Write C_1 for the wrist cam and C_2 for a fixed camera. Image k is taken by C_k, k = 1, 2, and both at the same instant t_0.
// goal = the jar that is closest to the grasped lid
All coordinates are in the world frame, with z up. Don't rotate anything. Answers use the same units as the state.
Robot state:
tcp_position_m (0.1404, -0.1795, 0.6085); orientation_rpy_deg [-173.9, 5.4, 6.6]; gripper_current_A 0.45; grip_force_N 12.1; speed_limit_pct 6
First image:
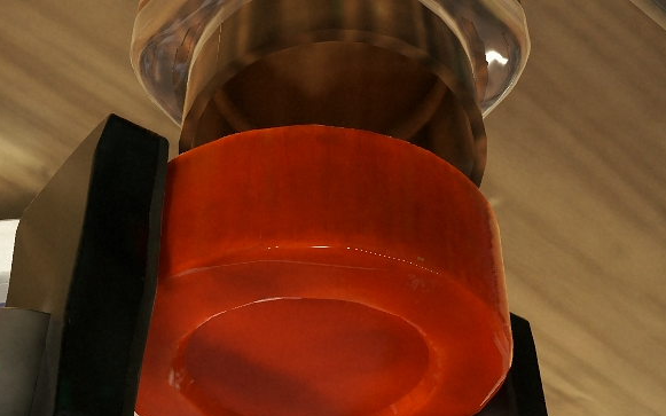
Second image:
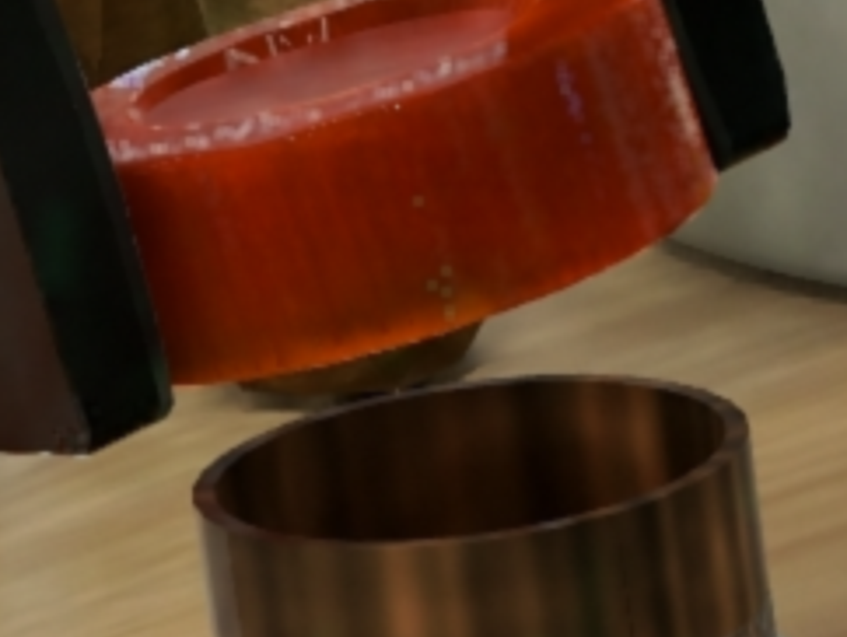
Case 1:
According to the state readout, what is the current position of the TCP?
(0.1404, -0.1795, 0.6085)
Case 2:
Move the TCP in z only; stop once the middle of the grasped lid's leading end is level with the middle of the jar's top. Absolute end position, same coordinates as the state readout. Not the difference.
(0.1404, -0.1795, 0.5964)
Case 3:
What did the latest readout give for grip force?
12.1 N
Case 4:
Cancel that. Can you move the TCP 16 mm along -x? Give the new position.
(0.1244, -0.1795, 0.6085)
